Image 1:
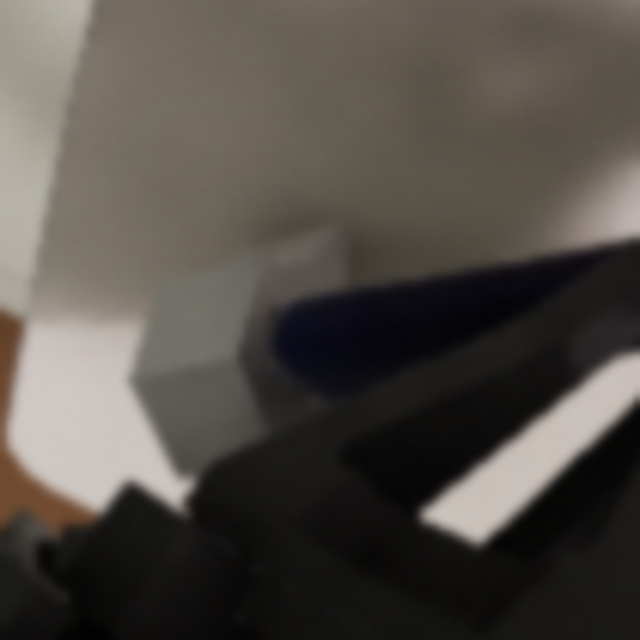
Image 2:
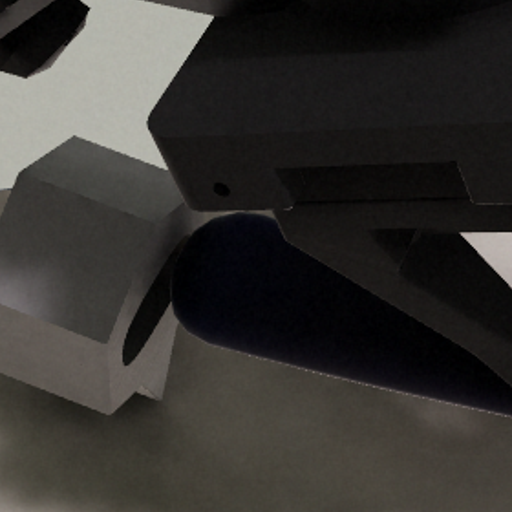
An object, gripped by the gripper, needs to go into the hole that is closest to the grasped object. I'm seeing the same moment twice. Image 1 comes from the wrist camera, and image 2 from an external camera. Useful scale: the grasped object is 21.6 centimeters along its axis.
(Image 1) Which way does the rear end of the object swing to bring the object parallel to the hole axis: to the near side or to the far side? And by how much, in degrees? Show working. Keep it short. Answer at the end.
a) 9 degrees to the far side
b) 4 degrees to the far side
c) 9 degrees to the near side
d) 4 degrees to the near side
Leading end at (291, 361)
30 mm back along its center line: (435, 334)
If it were straight, that would be at (441, 333)
The difference has a component of 6.3 px to the near side
At about 3.02 px/mm, that's 6.3 / 3.02 = 2.1 mm
Its rear end leans asin(2.1 / 30) = 4° that way, so its leading end points to the far side
Final answer: b
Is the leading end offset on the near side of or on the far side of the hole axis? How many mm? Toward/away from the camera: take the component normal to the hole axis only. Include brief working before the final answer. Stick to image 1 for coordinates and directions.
Image 1: leading end at (291, 361), hole at (310, 361)
Image 2: leading end at (179, 262), hole at (157, 299)
Let g be the gap along the axis, d the offset away from image 1's camera, and s the offset downward in image 1
s ≈ -0.6 mm
In image 1 it looks -3.2 mm out along the axis: 0.82 g + 0.58 d = -3.2
In image 2 it looks -7.3 mm across the axis (down is positive): 1.0 d + 0.09 s = -7.3
Solving: g = 1.2 mm, d = -7.2 mm
Final answer: 7.2 mm to the near side
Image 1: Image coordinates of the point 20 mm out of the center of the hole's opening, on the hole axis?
(405, 343)
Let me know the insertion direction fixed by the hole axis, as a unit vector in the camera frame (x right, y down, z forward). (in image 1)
[-0.82, 0.16, 0.55]
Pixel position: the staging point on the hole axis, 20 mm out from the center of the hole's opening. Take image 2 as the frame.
(264, 340)
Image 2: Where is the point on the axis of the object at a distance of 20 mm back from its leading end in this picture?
(288, 294)
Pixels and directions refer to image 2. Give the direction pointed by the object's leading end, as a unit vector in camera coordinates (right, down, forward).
[-0.95, -0.28, 0.15]
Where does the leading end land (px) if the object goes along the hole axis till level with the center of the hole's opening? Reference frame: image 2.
(173, 259)
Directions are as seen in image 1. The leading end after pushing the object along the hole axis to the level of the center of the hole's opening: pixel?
(285, 362)
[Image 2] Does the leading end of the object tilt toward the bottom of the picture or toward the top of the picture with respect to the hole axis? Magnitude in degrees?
4 degrees down
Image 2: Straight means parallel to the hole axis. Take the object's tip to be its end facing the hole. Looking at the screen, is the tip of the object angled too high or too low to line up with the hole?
Too low
